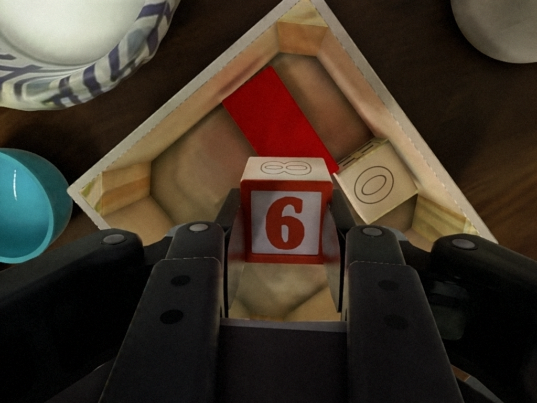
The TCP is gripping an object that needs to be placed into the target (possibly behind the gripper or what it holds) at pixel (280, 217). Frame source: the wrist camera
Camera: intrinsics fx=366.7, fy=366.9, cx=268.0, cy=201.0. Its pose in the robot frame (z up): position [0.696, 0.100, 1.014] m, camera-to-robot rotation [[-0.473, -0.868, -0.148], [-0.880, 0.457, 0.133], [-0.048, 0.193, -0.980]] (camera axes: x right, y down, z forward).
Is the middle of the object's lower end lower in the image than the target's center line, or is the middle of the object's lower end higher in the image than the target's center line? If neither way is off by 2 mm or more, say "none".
Higher
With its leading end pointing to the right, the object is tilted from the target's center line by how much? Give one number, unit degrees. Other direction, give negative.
0
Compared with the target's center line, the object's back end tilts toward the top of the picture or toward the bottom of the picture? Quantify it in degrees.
Down, 10°
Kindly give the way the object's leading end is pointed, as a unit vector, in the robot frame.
[0.16, -0.08, -0.98]
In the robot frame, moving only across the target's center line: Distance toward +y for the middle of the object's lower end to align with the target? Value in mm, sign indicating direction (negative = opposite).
7.7
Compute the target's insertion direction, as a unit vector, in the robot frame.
[0.00, 0.00, -1.00]
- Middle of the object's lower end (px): (285, 192)
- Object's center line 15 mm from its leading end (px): (285, 207)
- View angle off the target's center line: 14°
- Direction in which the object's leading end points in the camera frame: [0.05, -0.36, 0.93]
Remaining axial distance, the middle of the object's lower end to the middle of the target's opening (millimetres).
Hard to tell when looking along the axis: about 7 to 23 mm. A side view would settle it.
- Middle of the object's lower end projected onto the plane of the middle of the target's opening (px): (285, 189)
